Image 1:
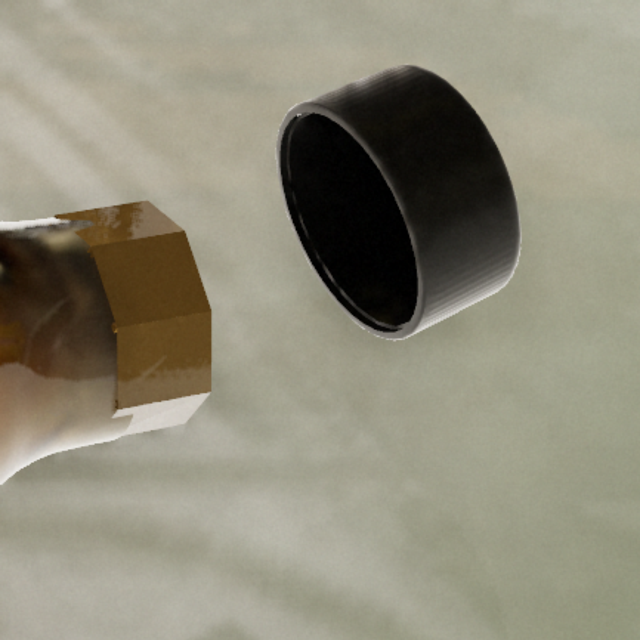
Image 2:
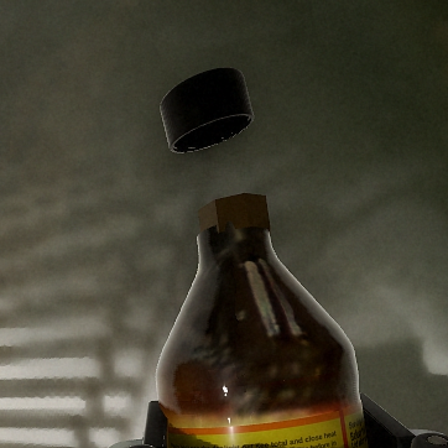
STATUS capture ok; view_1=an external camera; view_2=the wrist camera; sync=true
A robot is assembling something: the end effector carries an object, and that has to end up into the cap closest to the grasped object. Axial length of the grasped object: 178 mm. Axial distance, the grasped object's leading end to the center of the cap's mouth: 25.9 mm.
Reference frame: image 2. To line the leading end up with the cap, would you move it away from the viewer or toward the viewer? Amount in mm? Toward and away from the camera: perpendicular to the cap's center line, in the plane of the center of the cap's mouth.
0.4 mm toward
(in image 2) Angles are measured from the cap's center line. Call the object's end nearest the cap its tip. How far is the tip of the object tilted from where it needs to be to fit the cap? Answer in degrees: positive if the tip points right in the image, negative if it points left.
+6°
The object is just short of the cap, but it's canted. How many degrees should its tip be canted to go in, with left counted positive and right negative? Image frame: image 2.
+6°
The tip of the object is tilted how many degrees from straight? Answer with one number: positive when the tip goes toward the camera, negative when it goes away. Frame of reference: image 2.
-12°
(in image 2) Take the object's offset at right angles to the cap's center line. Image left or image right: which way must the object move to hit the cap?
Image left
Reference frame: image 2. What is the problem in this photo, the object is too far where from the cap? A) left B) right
B
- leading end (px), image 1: (167, 312)
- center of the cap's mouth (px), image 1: (350, 224)
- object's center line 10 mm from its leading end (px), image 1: (86, 325)
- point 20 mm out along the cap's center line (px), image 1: (207, 287)
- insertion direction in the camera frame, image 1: [0.77, -0.40, 0.50]
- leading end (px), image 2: (232, 206)
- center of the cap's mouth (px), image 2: (211, 134)
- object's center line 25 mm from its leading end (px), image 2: (241, 274)
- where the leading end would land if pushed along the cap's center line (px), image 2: (213, 133)
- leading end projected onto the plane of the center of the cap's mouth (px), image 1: (353, 228)
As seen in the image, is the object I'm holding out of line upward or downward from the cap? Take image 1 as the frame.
downward
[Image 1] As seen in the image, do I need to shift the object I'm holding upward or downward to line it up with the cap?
upward
